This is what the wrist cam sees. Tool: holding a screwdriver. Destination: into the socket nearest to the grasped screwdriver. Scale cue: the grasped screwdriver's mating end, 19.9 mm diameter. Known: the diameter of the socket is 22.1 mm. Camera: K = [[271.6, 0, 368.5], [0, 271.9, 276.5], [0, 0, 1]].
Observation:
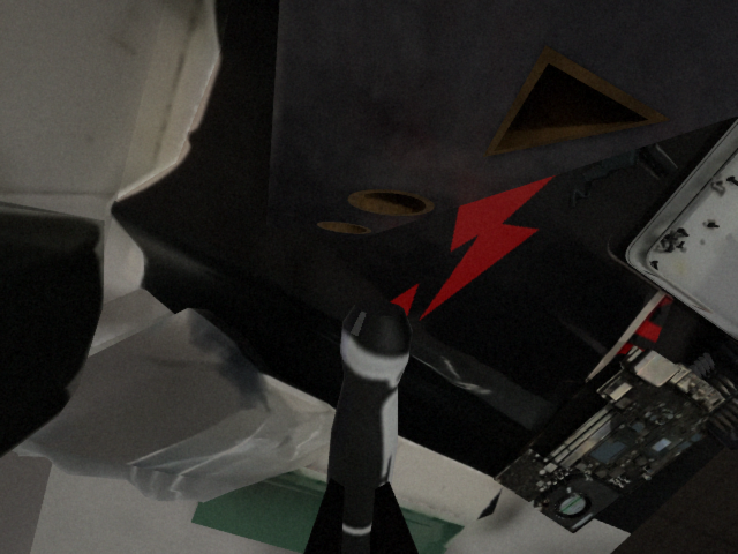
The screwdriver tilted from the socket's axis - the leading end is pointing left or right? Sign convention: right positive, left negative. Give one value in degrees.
0.8
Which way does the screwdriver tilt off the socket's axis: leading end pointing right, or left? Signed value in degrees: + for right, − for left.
0.8
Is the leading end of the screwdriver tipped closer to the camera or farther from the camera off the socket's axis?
closer
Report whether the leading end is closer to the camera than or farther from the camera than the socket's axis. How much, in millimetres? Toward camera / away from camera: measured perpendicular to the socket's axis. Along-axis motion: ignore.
9.1 mm closer
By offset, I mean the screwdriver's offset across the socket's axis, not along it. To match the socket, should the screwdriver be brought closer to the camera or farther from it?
Farther
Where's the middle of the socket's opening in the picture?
(390, 204)
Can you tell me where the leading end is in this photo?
(379, 307)
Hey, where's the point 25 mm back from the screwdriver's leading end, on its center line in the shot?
(370, 386)
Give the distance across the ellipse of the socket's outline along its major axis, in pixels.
71
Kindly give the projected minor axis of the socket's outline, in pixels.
21
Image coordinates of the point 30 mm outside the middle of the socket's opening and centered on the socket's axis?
(380, 298)
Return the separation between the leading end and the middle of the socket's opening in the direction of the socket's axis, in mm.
31.8
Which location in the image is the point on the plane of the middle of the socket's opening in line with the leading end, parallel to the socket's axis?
(391, 195)
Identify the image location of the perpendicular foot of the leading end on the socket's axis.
(379, 304)
